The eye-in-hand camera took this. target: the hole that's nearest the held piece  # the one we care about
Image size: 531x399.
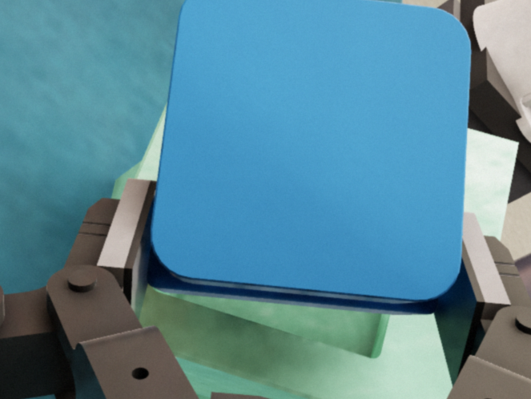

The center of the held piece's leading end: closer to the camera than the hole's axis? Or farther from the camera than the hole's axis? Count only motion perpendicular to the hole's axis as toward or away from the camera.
farther

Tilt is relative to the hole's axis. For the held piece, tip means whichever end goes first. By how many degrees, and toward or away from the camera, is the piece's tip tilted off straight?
15 degrees, away from the camera.

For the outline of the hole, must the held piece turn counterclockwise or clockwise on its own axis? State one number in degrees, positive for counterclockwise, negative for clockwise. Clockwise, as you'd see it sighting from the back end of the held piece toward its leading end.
-12

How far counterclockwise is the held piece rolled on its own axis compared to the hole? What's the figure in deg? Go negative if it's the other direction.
12

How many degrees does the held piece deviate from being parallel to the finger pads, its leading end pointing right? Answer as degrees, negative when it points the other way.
-1

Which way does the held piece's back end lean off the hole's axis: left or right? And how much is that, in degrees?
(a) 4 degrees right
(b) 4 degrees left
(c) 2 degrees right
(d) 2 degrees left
a
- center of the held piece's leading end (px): (291,182)
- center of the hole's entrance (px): (296,217)
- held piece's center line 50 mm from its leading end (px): (312,146)
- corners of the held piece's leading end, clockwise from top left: (187,55), (416,82), (401,315), (156,291)
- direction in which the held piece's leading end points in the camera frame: [-0.09, 0.22, 0.97]
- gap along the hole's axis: 2.3 cm
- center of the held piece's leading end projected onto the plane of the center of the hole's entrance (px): (287,214)
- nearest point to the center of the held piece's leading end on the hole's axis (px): (301,186)
